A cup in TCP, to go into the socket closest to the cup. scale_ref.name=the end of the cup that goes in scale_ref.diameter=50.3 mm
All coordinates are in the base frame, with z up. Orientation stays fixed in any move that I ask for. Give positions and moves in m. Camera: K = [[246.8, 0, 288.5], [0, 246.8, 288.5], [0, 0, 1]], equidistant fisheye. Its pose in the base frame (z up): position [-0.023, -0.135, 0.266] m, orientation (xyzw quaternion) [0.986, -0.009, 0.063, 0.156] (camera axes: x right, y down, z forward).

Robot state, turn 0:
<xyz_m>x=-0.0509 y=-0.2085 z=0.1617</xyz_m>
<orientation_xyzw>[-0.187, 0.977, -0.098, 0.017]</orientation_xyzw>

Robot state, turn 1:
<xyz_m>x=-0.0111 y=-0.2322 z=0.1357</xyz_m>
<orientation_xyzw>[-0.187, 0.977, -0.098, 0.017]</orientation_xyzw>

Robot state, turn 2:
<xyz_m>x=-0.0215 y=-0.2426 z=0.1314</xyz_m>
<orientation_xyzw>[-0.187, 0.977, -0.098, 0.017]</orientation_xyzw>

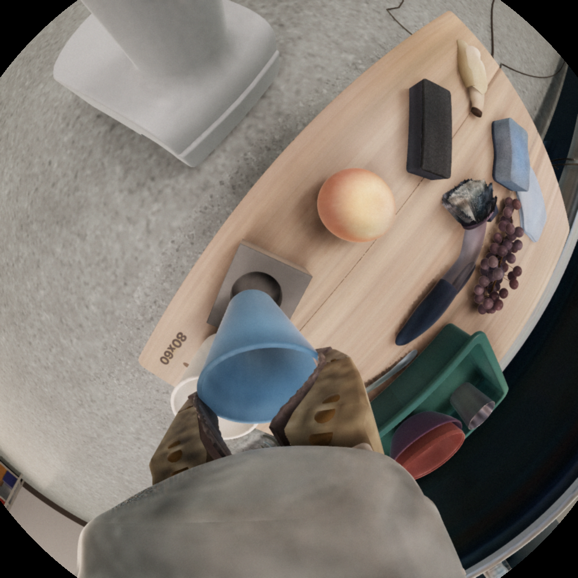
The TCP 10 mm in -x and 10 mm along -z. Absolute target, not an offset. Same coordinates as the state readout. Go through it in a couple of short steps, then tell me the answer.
Now at x=-0.0215 y=-0.2426 z=0.1314
Move by x=-0.0100 y=0.0000 z=-0.0100
x: -0.0215 - 0.0100 = -0.0315
y: -0.2426 + 0.0000 = -0.2426
z: 0.1314 - 0.0100 = 0.1214
So: x=-0.0315 y=-0.2426 z=0.1214
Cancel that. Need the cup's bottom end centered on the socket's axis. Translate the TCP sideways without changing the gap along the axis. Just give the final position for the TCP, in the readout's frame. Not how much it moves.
x=-0.0167 y=-0.2386 z=0.1314
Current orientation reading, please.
[-0.187, 0.977, -0.098, 0.017]
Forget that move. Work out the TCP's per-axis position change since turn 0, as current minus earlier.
x=0.0294 y=-0.0341 z=-0.0303
